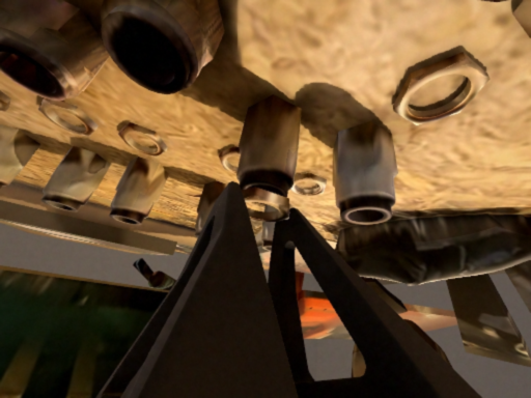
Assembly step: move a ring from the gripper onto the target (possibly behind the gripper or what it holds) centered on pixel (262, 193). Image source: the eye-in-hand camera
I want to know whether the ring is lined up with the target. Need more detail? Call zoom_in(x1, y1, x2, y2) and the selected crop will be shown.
zoom_in(220, 140, 330, 250)
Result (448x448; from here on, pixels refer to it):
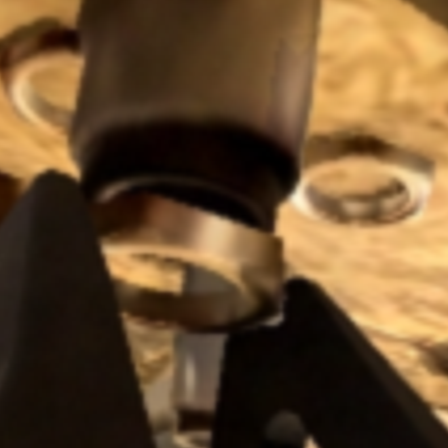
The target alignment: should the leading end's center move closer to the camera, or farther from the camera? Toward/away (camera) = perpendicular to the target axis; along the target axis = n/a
Closer
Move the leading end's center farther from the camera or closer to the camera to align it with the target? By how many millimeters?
4 mm closer
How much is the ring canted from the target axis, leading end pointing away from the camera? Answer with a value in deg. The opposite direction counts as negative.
-1
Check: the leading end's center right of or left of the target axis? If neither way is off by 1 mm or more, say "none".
none
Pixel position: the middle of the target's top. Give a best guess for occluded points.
x=174, y=220
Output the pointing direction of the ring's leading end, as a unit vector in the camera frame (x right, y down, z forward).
[0.15, -0.89, 0.42]
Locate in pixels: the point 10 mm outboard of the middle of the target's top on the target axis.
x=159, y=308
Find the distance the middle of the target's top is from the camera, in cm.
8.9 cm
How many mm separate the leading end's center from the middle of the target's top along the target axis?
3 mm
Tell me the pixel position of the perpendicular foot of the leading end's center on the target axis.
x=170, y=243
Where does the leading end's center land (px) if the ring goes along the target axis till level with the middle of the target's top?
x=169, y=235
